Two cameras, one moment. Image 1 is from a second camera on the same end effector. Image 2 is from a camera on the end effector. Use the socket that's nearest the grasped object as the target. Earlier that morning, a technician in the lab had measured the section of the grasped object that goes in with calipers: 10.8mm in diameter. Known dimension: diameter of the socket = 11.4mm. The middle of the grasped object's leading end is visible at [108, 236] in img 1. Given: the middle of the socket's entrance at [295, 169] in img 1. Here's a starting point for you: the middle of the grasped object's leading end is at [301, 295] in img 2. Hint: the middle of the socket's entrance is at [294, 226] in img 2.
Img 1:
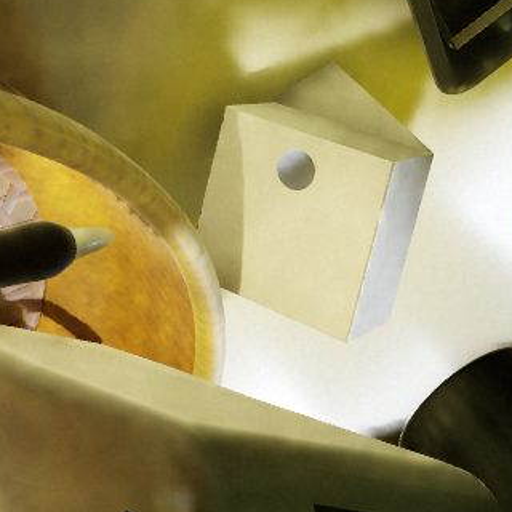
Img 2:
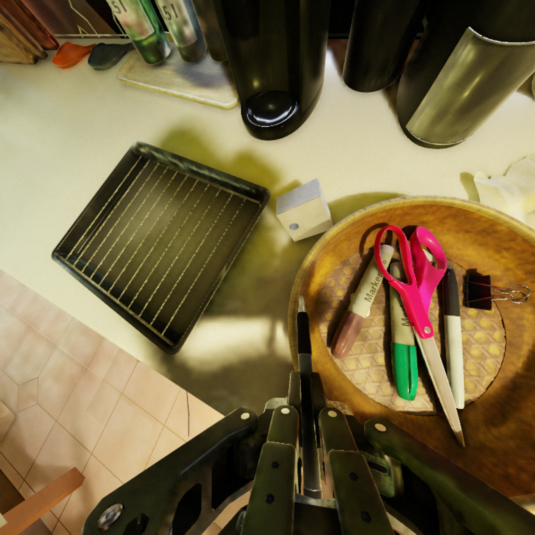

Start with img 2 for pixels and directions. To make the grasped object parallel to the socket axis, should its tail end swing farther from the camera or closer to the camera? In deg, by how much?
1 degree closer
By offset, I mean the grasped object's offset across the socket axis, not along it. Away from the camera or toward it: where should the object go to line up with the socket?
Away from it
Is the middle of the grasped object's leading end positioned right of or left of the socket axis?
right
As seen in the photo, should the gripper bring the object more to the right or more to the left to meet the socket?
It should bring it more to the left.
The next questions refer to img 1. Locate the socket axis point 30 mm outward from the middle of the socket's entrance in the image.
[244, 179]
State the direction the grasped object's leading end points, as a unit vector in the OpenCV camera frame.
[0.58, 0.02, 0.81]
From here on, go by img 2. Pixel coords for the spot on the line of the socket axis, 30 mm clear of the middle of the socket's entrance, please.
[295, 245]
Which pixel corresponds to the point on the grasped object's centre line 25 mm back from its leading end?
[302, 323]
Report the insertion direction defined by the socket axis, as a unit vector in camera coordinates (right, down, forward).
[0.04, -0.84, 0.54]
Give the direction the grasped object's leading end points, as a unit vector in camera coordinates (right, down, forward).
[0.04, -0.85, 0.53]
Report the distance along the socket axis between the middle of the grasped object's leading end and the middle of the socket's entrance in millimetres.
93.0 mm
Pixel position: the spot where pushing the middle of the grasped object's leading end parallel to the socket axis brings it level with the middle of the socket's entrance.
[296, 223]
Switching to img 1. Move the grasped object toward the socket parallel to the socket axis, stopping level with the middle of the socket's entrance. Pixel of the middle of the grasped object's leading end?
[303, 191]
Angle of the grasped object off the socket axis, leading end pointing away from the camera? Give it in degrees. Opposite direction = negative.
0
